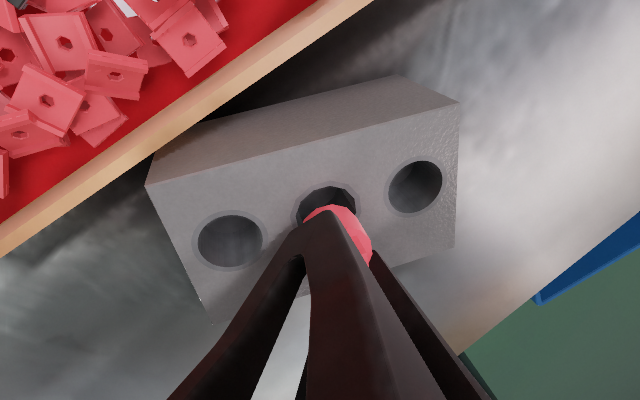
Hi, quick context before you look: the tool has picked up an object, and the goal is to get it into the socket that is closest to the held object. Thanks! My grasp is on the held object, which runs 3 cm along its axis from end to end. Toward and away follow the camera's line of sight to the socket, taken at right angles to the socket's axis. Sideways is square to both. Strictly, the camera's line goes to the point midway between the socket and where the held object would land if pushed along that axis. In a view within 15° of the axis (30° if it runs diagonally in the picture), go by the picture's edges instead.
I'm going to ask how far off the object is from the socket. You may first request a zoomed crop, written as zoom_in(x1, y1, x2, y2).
zoom_in(250, 170, 390, 310)
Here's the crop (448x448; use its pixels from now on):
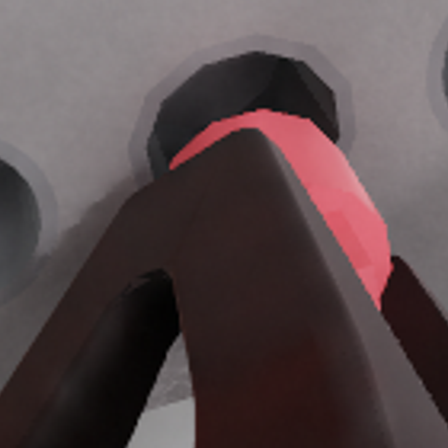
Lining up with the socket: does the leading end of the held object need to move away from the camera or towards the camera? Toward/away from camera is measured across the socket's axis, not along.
Towards
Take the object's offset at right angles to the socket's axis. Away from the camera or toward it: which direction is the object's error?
Away from the camera.
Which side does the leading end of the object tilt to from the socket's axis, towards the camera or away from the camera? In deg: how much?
Away, 5°
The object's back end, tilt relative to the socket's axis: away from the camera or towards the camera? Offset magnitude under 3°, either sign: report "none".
Towards
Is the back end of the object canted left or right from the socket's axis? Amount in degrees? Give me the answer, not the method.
Left, 1°
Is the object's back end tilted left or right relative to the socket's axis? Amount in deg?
Left, 1°
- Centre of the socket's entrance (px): x=245, y=141
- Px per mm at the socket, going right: 11.1
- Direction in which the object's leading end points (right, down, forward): [-0.21, -0.43, 0.88]
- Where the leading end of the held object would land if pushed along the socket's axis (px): x=245, y=180
